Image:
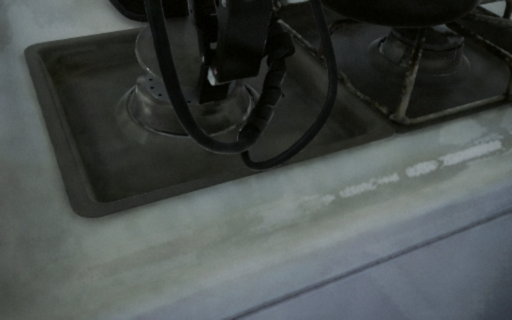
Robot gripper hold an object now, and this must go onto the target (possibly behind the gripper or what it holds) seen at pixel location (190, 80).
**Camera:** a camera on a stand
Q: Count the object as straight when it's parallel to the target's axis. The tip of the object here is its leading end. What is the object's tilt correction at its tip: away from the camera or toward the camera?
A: The tip needs 13.1° toward the camera.
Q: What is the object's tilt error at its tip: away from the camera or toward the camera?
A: The tip is off by 13.1° away from the camera.
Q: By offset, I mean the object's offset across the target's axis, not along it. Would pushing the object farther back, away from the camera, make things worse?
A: Yes
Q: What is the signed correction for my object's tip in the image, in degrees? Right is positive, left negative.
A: 8.0°
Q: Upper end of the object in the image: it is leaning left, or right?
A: right
